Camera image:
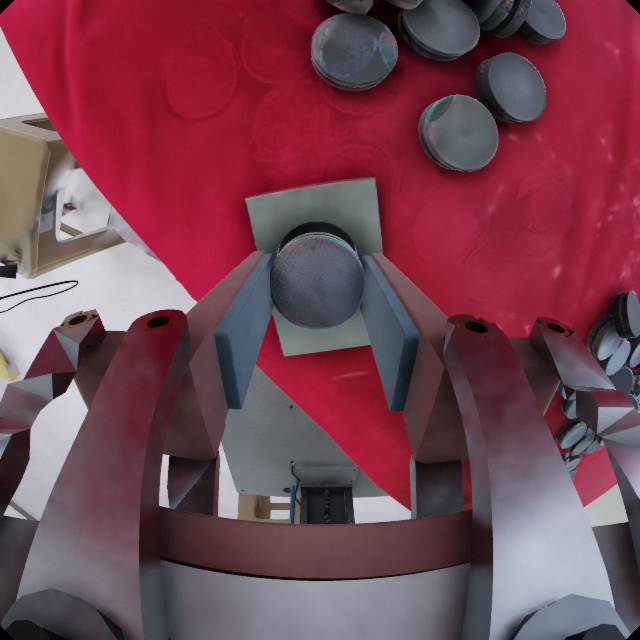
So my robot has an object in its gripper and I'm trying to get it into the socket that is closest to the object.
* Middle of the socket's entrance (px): (317, 261)
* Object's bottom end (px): (317, 275)
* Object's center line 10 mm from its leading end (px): (317, 283)
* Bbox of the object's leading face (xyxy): [273, 232, 360, 315]
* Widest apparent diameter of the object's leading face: 88 px
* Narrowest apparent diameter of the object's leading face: 84 px
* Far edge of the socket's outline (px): (318, 298)
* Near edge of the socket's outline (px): (316, 221)
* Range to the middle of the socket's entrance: 12.8 cm
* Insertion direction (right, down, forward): [-0.02, -0.49, 0.87]
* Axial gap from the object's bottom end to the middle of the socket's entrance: 14.7 mm
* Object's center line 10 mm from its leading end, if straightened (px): (317, 286)
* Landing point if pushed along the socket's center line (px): (317, 263)
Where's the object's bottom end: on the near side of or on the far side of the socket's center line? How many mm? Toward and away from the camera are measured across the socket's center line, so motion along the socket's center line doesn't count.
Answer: 0.6 mm to the far side
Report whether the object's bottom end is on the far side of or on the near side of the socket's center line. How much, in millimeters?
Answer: 0.6 mm to the far side
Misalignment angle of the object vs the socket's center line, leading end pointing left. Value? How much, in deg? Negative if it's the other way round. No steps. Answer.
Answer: -1
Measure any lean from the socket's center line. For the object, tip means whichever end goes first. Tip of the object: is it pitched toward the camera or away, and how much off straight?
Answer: Away, 6°
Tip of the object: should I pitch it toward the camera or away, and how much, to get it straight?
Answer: Toward, 6°
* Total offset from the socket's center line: 0.6 mm
